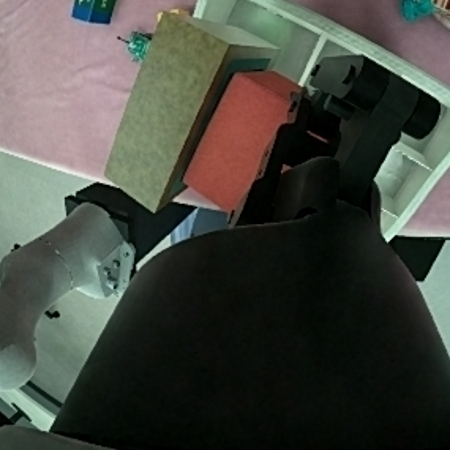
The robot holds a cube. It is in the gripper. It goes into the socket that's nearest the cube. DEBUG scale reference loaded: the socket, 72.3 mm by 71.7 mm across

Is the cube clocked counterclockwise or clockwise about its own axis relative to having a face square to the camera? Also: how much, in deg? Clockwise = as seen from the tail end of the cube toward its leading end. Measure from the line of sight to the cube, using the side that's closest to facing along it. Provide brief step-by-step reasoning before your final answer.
Across its leading end, its midline runs from [208, 165] to [256, 70]
Square to the camera, that would run from [201, 167] to [261, 73]
So it's rolled about 19° counterclockwise
=> Counterclockwise, 19°

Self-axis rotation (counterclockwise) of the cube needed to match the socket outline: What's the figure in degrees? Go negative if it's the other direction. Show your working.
Across its leading end, its midline runs from [208, 165] to [256, 70]
Matched to the socket, that would run from [208, 164] to [256, 70]
So it's rolled about 0°
=> 0

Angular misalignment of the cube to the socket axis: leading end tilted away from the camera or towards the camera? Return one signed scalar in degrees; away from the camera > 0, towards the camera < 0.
3

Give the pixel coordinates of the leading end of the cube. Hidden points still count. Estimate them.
[231, 120]

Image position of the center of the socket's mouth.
[225, 119]

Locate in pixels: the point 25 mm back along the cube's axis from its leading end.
[265, 141]

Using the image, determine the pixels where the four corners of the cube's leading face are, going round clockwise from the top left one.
[233, 70], [272, 70], [229, 152], [180, 181]

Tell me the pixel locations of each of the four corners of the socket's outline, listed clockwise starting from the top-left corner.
[229, 73], [263, 68], [223, 150], [179, 182]

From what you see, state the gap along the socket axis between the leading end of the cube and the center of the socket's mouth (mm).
5.5 mm

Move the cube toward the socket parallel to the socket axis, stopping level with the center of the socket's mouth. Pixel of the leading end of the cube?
[223, 115]
